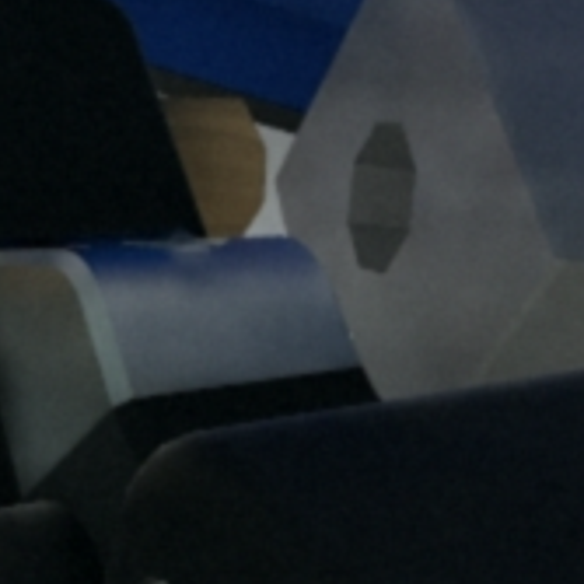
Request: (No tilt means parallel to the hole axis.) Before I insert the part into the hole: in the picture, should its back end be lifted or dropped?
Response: Lifted

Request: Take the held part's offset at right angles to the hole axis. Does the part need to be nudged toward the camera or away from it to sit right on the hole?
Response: Away from it

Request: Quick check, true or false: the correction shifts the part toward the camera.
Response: False

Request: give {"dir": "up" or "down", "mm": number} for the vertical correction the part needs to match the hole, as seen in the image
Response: {"dir": "down", "mm": 0.7}

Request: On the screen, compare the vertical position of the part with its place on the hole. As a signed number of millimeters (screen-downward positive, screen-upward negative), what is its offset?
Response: -0.7 mm

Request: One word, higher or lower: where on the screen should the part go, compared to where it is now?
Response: lower

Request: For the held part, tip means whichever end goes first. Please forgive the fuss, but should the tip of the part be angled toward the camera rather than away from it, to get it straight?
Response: Yes

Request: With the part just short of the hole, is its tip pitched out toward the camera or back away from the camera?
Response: Back away from the camera

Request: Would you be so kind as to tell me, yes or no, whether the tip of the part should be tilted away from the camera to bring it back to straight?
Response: No
